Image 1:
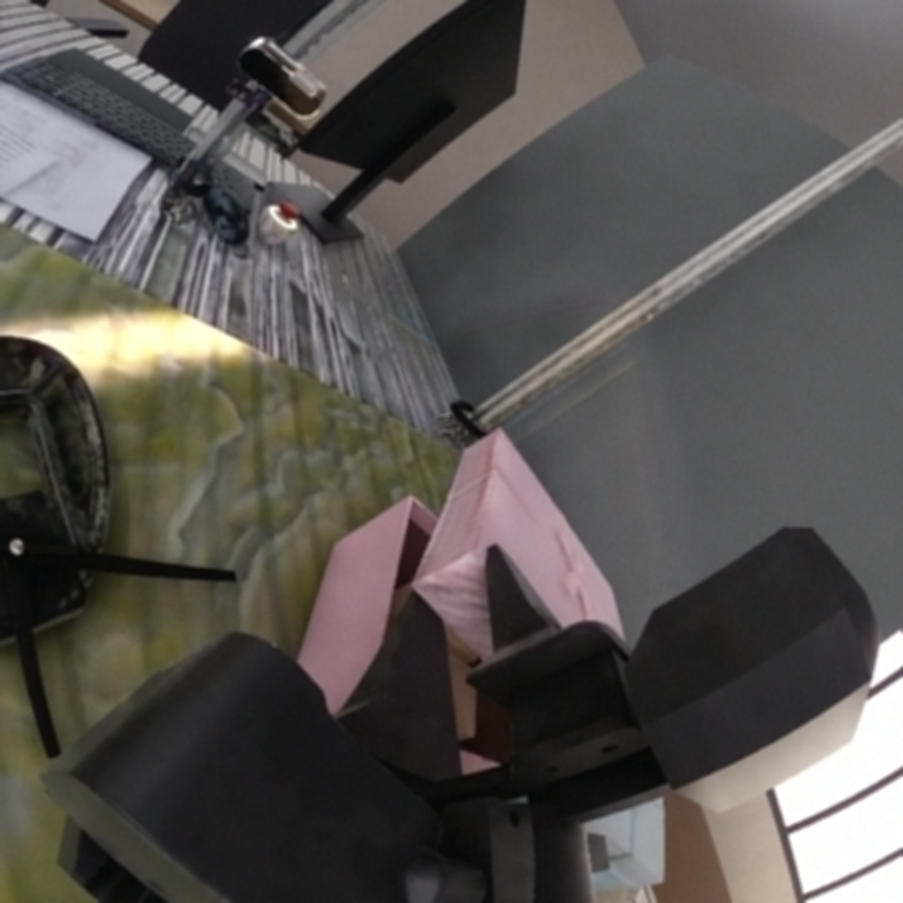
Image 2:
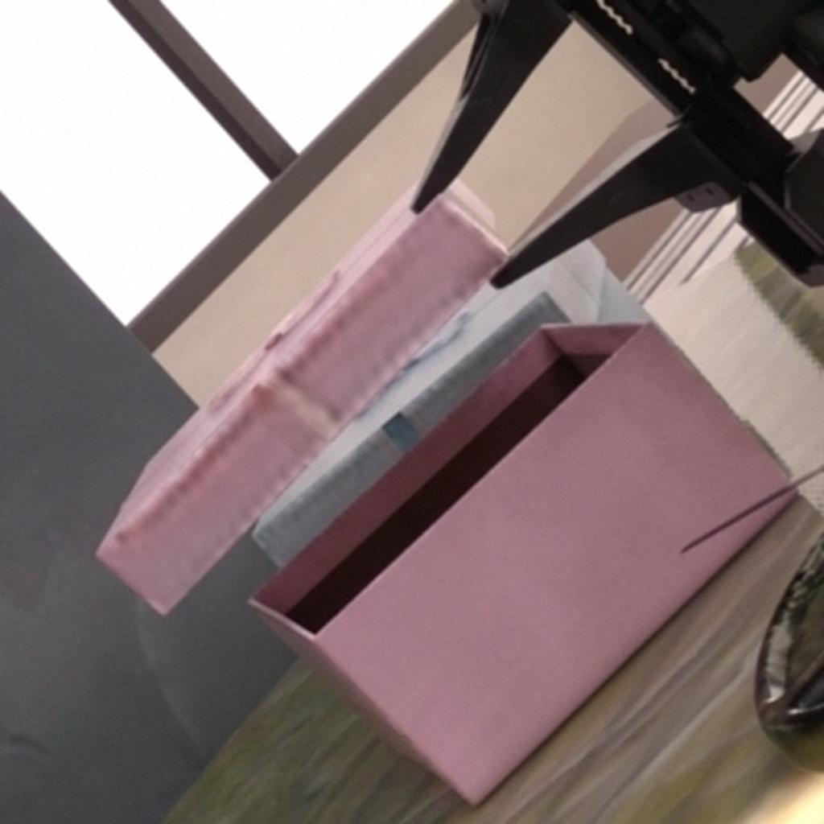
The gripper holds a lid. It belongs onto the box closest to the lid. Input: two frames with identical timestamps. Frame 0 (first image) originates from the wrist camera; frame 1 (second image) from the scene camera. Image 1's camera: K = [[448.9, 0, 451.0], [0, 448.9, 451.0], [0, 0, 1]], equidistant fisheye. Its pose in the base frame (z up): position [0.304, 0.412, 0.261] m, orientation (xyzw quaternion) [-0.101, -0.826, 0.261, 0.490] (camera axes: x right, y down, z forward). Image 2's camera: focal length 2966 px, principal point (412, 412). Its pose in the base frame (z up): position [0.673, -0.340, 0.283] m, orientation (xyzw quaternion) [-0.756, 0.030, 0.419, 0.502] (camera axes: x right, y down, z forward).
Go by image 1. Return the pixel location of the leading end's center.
(527, 601)
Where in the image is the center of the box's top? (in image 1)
(481, 643)
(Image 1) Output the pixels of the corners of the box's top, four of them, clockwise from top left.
(410, 492), (539, 606), (552, 786), (365, 709)
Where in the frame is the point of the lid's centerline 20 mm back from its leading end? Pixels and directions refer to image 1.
(558, 584)
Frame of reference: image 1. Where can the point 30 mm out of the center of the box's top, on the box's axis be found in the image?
(523, 625)
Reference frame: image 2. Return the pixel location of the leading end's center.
(343, 400)
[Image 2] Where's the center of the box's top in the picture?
(435, 469)
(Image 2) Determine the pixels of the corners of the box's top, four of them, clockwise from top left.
(245, 602), (543, 322), (651, 319), (308, 643)
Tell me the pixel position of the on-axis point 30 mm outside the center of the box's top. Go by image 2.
(375, 404)
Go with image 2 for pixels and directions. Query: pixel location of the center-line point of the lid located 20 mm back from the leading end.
(299, 359)
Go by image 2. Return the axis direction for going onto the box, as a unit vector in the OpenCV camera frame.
[0.66, 0.73, 0.15]
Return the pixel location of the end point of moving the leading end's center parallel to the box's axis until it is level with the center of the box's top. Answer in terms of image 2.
(422, 487)
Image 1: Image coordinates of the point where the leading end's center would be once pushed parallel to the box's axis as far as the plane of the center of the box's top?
(472, 626)
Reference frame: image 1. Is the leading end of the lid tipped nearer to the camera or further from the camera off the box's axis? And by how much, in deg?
5 deg nearer
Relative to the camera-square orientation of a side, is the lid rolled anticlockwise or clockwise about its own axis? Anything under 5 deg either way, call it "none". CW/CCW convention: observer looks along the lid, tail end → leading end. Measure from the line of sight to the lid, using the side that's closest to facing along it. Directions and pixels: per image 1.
anticlockwise
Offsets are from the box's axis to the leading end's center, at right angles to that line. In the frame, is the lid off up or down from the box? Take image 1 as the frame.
up
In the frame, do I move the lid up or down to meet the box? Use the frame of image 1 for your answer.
down
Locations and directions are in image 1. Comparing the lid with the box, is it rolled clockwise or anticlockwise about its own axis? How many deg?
14 deg clockwise
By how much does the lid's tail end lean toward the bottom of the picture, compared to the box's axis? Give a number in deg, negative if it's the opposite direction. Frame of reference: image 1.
-1
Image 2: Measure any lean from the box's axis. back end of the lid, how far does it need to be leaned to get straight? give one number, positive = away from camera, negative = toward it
-2°
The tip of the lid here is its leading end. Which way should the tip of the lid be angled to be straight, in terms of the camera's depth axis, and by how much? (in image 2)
Away from the camera, 2°
